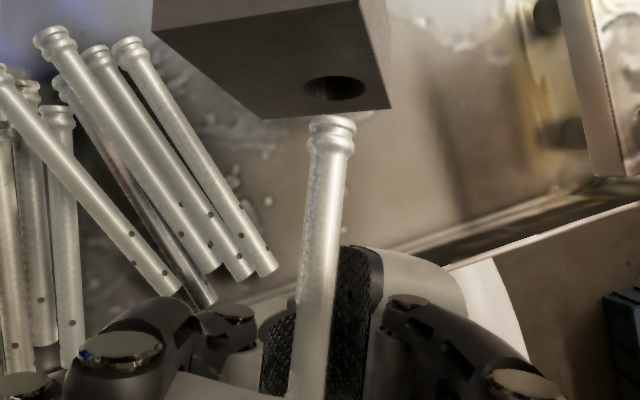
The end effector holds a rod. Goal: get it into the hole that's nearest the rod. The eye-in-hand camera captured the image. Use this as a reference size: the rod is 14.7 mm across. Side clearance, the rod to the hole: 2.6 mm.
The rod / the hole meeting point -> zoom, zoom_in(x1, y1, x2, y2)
zoom_in(140, 0, 440, 300)
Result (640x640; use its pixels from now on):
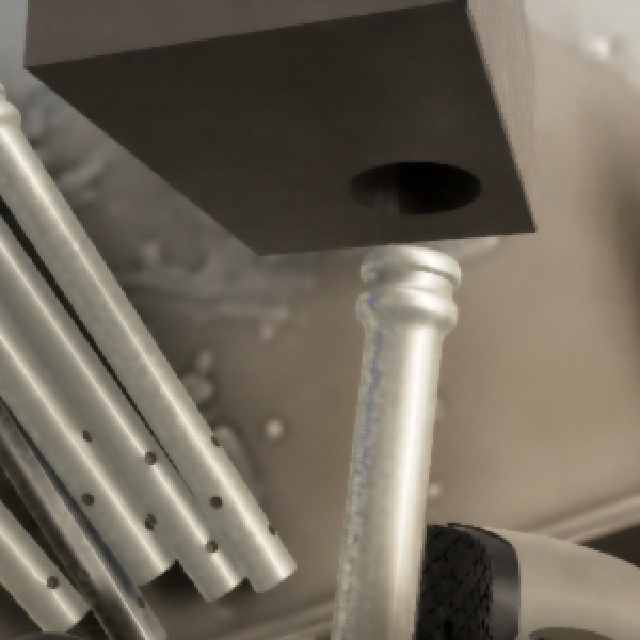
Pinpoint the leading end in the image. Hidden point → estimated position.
[412, 261]
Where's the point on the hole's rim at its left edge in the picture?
[347, 190]
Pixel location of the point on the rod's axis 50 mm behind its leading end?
[375, 605]
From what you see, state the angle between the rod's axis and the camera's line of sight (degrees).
71 degrees
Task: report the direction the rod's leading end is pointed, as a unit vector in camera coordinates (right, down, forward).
[0.11, -0.98, 0.15]
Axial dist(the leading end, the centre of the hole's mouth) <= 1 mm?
No
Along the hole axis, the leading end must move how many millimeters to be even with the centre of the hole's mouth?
11.3 mm
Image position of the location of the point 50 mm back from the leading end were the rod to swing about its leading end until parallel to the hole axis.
[411, 607]
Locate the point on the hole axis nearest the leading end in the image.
[414, 262]
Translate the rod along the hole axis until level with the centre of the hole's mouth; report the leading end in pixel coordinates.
[412, 188]
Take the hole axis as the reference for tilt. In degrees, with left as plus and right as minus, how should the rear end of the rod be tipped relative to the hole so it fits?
-6°
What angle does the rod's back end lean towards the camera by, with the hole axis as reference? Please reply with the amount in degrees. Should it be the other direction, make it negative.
1
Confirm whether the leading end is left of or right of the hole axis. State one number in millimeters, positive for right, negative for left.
-0.4
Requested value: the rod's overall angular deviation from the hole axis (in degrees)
6 degrees
